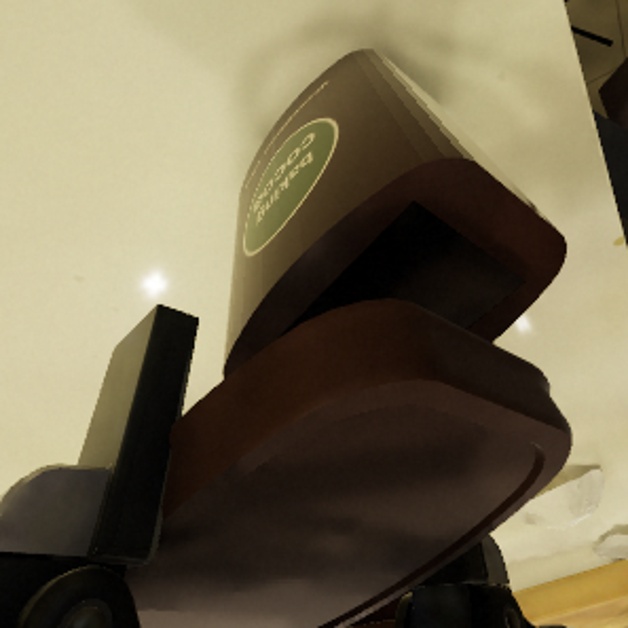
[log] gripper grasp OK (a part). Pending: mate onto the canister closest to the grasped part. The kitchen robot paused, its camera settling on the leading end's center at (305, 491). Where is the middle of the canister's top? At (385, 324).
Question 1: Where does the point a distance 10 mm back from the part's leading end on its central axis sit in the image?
(314, 546)

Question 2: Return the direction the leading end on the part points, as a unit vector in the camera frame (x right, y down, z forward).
[-0.21, -0.56, 0.80]

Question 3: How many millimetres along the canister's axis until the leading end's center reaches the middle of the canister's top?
37 mm

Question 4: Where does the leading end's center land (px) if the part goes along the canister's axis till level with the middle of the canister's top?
(295, 349)

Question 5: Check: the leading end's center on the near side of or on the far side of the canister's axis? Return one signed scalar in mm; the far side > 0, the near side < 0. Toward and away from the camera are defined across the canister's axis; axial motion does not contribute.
3

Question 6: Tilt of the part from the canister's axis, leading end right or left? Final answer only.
Left

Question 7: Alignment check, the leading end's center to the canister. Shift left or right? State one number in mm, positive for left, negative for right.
-25
